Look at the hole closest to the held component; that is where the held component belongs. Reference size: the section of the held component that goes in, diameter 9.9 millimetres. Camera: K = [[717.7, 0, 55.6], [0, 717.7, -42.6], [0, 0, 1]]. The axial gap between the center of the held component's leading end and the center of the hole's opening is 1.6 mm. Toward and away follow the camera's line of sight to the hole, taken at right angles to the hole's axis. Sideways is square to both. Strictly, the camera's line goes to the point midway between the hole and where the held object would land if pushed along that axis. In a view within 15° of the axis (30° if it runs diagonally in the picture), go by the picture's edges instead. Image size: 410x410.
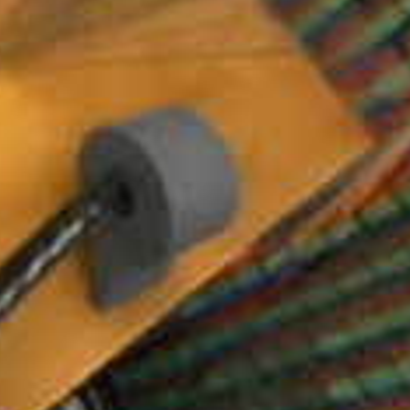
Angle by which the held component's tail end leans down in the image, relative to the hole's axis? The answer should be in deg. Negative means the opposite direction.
17

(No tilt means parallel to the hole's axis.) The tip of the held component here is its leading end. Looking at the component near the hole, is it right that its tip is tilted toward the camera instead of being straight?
No

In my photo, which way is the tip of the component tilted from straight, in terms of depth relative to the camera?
Away from the camera

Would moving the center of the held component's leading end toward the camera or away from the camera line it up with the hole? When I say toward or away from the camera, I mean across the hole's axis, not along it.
away

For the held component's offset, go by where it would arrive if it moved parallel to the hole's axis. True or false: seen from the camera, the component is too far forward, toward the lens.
True

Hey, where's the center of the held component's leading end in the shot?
(119, 174)

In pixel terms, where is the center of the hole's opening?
(119, 197)

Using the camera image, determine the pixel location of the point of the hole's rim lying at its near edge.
(132, 192)

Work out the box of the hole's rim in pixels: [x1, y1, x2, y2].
[105, 175, 134, 219]

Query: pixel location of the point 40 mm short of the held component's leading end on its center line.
(33, 260)

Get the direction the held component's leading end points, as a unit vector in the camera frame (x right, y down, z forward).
[0.61, -0.32, 0.72]

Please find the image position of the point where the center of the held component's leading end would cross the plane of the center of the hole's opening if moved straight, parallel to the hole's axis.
(123, 173)
